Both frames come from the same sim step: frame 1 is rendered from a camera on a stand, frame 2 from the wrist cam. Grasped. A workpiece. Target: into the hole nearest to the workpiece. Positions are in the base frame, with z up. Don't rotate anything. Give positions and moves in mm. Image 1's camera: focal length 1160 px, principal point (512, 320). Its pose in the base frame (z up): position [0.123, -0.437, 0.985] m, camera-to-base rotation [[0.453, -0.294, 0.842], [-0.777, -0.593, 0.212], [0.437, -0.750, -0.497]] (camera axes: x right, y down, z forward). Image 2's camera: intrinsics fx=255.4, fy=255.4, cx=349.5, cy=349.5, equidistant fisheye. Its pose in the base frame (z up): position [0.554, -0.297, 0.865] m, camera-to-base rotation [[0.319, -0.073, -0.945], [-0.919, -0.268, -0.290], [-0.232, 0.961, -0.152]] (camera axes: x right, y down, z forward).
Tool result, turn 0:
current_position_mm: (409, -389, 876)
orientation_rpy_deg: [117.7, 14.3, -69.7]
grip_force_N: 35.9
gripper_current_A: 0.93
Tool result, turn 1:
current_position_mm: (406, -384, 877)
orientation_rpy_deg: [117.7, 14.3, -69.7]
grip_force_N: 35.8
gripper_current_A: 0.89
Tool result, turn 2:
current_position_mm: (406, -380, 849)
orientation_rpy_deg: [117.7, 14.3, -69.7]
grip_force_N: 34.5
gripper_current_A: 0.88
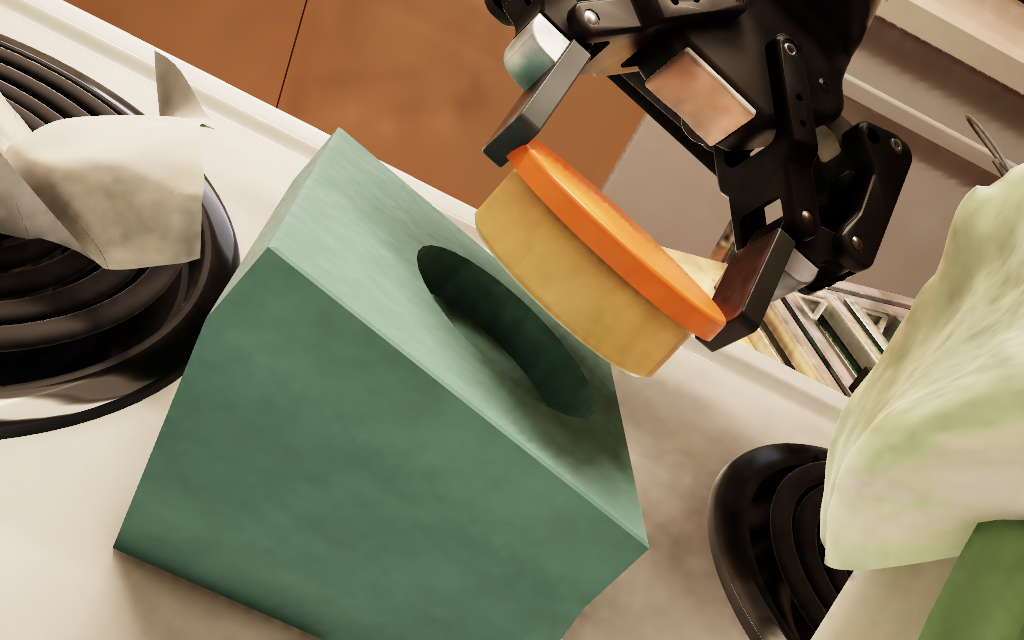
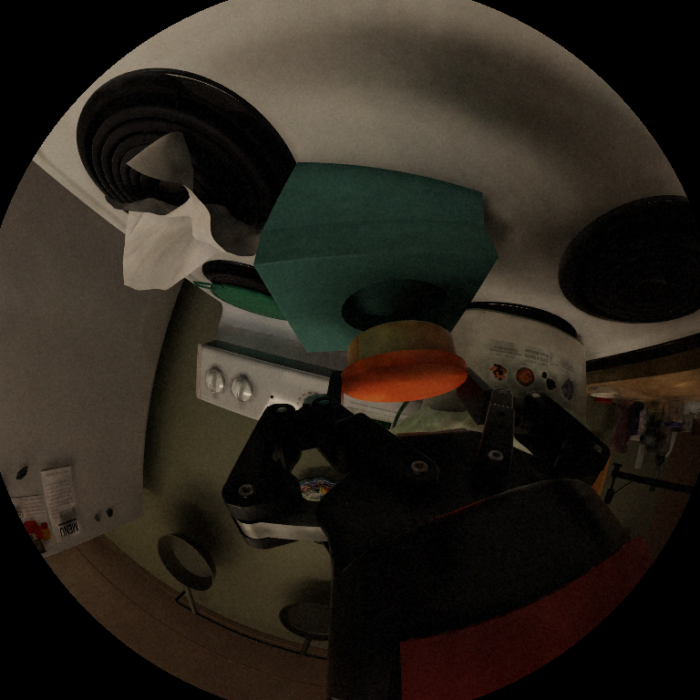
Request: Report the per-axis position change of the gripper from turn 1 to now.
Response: (0, 4, -28)

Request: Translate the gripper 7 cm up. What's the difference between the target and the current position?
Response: (0, 0, 70)

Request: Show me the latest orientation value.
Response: [117.7, 14.3, -69.7]
